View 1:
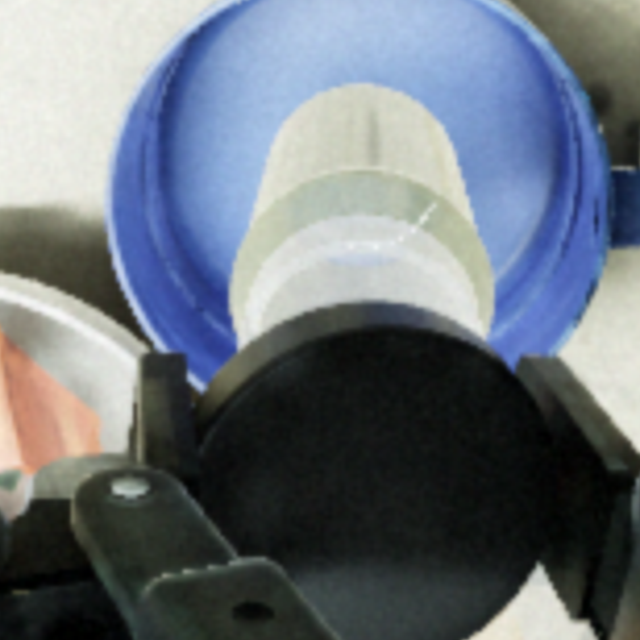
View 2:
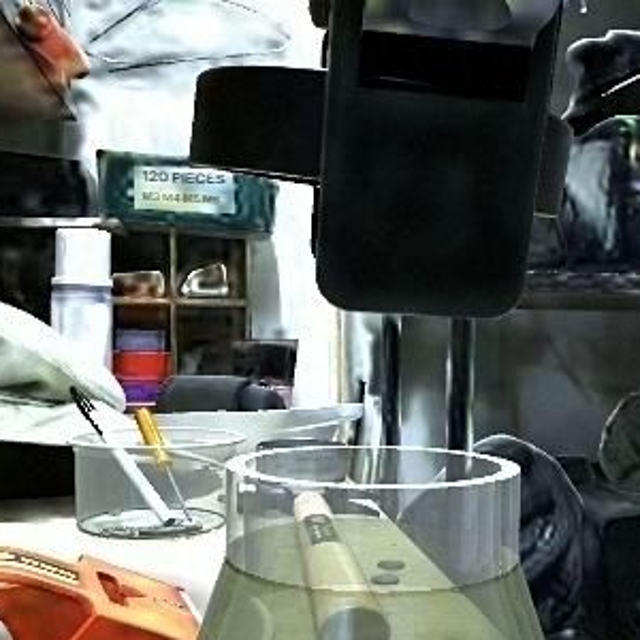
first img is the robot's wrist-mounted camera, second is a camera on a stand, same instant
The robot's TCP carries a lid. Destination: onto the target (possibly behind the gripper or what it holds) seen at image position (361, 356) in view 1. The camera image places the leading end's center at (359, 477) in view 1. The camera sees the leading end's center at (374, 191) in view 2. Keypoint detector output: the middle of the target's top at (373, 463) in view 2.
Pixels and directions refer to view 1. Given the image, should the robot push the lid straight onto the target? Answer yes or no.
No. Swing the lid's back end 10.8 degrees left and 5.7 degrees farther from the camera, pivoting on its leading end. Then push it straight on.
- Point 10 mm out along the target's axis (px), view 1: (361, 384)
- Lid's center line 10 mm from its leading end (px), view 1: (372, 511)
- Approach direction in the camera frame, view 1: [0.22, -0.40, 0.89]
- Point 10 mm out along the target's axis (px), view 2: (374, 391)
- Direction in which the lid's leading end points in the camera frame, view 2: [-0.14, 0.97, 0.21]
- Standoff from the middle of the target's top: 3.7 cm
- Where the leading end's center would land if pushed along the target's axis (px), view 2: (370, 463)
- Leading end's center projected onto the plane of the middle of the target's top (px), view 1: (361, 358)
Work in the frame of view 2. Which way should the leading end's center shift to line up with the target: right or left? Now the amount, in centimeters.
0.0 cm
